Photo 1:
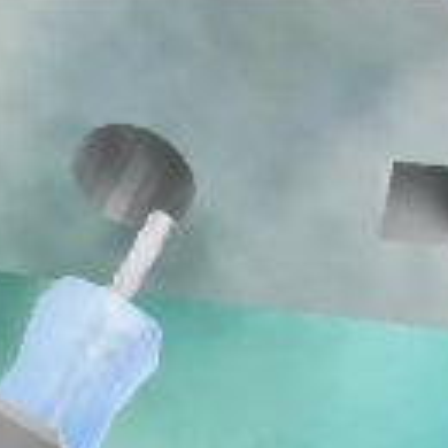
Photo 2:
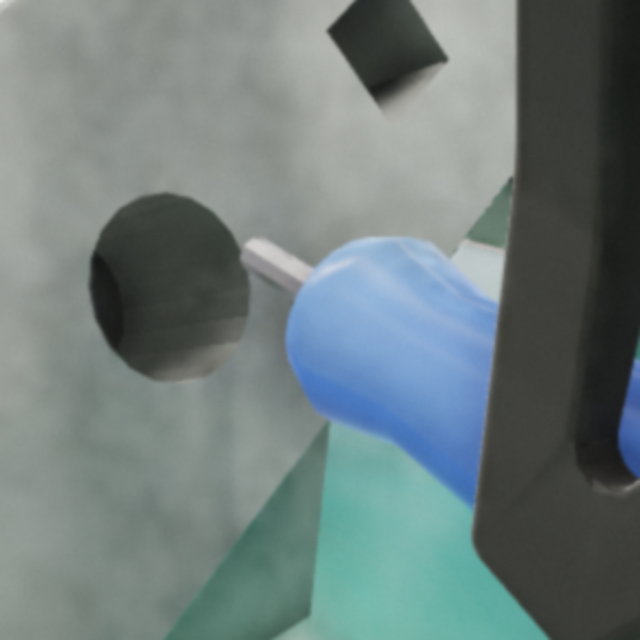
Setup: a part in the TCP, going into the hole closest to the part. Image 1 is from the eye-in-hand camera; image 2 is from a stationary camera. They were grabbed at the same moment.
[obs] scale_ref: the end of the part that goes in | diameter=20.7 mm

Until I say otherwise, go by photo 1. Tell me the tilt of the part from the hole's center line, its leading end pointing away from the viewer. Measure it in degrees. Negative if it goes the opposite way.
-30.3

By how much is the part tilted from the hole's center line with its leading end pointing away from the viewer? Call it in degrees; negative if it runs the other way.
-30.3

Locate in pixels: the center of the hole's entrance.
[132, 178]

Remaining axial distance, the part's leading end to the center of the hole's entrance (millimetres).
6.4 mm

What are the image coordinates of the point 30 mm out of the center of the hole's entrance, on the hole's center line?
[61, 304]

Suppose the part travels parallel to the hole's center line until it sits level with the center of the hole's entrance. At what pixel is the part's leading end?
[175, 192]

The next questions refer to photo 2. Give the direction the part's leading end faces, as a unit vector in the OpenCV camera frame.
[-0.63, -0.41, 0.66]

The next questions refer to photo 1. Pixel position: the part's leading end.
[163, 216]

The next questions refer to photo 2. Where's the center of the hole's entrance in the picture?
[173, 287]

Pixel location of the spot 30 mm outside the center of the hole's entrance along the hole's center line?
[350, 251]

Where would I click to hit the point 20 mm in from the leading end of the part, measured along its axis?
[374, 328]

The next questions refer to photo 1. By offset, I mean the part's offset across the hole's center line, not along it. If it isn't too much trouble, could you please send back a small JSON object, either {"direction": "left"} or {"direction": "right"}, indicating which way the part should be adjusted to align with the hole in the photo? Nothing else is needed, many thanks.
{"direction": "left"}

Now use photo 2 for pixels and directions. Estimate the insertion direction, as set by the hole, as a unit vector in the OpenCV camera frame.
[-0.62, 0.10, 0.78]

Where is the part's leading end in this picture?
[253, 253]

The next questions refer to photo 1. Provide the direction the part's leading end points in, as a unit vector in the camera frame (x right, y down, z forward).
[0.50, -0.83, 0.25]

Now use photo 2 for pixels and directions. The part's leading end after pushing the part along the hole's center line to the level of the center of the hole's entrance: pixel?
[220, 260]

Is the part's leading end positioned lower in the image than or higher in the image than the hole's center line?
Higher
